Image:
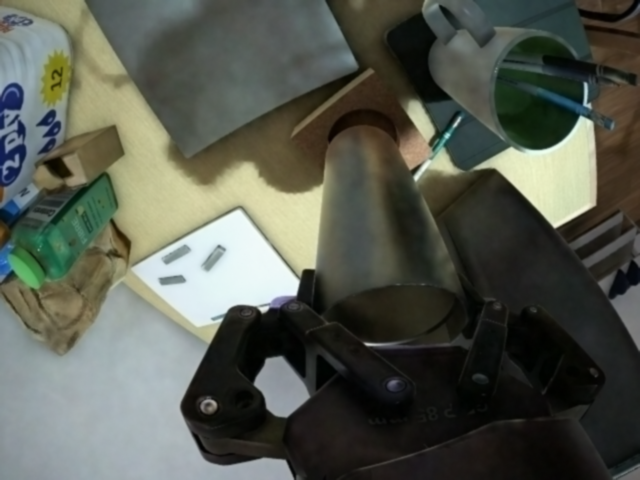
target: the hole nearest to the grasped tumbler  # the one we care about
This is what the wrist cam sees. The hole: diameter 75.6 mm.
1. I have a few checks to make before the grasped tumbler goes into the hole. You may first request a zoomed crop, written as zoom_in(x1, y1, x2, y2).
zoom_in(190, 0, 580, 390)
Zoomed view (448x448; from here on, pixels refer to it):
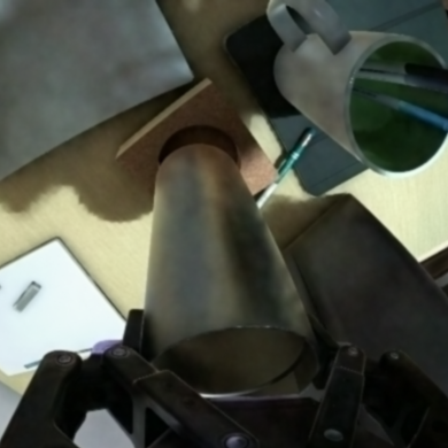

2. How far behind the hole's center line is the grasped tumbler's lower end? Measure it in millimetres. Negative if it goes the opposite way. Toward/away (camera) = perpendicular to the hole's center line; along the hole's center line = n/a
7.4

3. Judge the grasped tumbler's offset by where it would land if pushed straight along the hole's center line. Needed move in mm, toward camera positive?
7.4 mm

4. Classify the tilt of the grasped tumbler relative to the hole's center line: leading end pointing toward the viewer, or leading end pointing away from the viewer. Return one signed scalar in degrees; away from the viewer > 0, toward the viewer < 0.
-2

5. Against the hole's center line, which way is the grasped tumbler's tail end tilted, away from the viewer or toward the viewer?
Away

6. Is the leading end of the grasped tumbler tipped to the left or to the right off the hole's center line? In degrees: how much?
0°

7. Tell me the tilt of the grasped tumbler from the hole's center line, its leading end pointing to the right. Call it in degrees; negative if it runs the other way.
0
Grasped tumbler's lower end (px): [198, 182]
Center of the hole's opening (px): [200, 164]

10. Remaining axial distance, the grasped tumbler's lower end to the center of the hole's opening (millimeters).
Can't tell exactly from this far: probably 0 to 26 mm. A closer look would help.
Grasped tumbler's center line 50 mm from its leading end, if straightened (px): [203, 210]
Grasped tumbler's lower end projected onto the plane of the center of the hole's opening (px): [196, 173]
